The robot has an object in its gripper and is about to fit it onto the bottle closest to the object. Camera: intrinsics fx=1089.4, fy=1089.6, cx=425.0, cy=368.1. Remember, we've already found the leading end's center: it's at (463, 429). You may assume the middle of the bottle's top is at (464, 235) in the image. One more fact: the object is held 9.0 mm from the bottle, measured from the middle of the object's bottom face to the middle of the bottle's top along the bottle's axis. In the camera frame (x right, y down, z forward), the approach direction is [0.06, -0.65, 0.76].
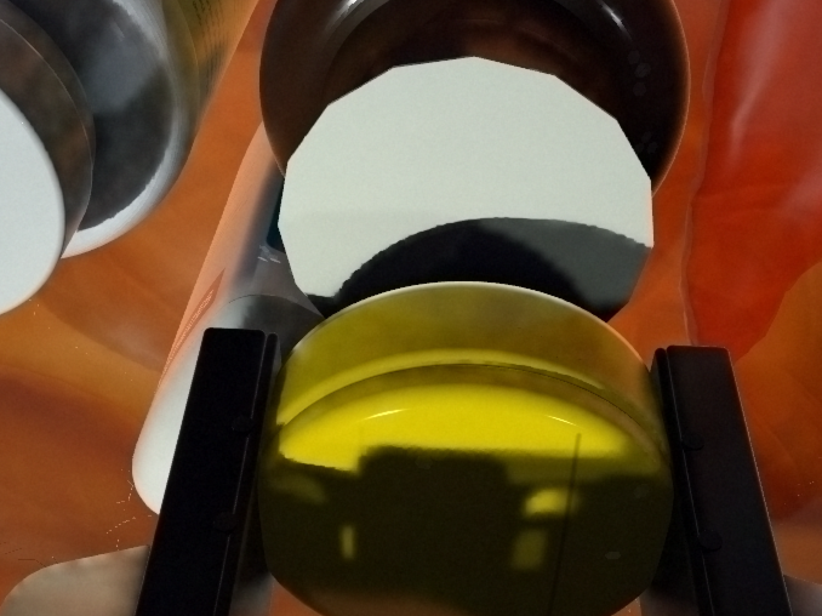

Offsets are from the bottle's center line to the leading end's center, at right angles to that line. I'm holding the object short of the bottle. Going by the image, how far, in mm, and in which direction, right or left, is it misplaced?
0.9 mm, right
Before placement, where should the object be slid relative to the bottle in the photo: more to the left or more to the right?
It should be slid more to the left.
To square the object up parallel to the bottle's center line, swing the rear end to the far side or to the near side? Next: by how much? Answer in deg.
Near side, 5 deg
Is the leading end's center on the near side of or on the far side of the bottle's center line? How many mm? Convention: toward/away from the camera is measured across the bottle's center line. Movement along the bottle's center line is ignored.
Far side, 17.7 mm
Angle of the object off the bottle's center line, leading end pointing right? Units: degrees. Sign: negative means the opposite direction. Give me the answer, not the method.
-2
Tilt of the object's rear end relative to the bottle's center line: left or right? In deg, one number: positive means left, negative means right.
-2
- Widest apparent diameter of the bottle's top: 374 px
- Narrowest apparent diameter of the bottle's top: 315 px
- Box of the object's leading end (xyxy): [268, 282, 659, 543]
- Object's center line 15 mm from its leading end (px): (462, 549)
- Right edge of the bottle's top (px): (653, 244)
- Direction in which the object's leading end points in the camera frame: [0.03, -0.71, 0.71]
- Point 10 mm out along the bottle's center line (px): (461, 295)
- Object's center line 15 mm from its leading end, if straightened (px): (457, 541)
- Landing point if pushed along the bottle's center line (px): (465, 372)
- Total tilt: 5 deg
